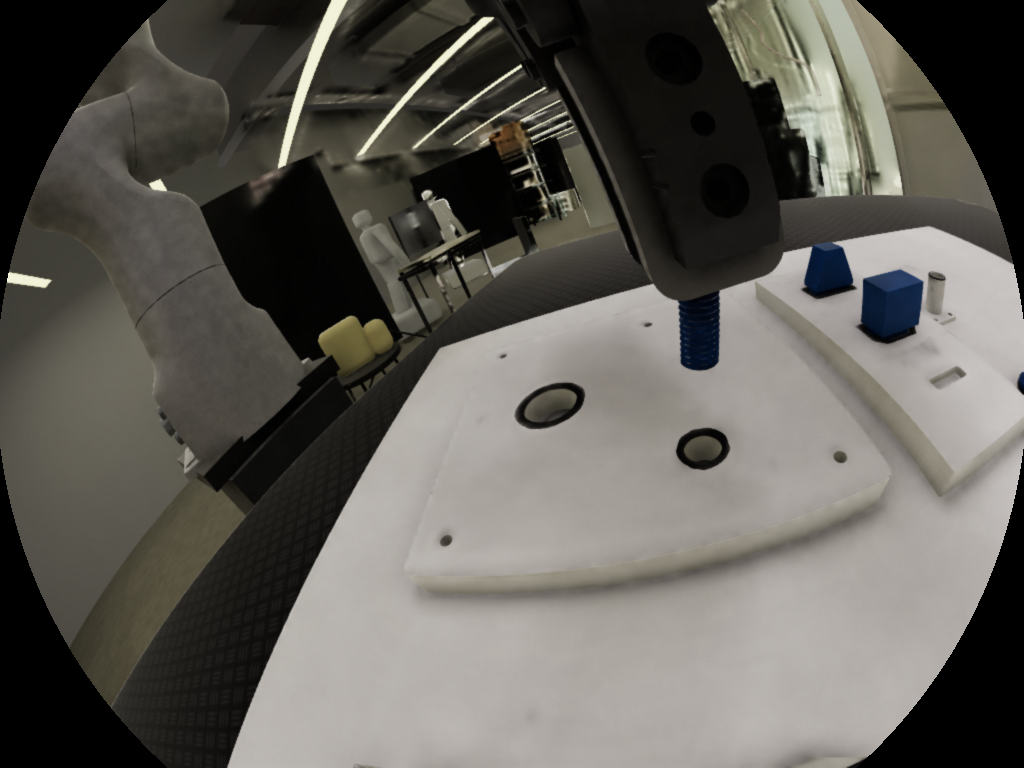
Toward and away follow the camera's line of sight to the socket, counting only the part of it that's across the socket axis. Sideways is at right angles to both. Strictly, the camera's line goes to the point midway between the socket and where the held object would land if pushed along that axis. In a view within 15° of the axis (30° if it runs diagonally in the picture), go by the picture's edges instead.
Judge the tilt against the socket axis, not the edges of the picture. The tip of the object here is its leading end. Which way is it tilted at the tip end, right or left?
left
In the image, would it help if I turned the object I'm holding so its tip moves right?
Yes
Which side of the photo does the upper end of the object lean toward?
The right.
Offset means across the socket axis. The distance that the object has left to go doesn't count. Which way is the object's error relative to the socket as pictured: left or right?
Right
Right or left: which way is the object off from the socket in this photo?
It's off to the right.
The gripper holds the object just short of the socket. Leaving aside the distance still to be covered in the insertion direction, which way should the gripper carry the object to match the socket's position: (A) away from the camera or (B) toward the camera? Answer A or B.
B
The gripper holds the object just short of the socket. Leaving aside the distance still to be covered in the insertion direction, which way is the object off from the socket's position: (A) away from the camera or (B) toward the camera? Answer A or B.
A
